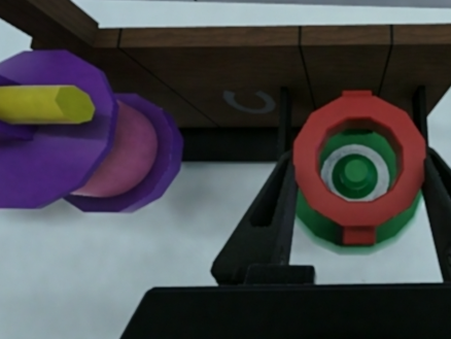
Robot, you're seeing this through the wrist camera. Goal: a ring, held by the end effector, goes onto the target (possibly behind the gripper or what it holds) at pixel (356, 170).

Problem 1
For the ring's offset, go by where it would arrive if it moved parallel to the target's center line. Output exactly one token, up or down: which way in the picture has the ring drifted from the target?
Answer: down
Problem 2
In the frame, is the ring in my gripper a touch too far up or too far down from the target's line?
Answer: down
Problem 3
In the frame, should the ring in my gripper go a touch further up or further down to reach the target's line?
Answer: up
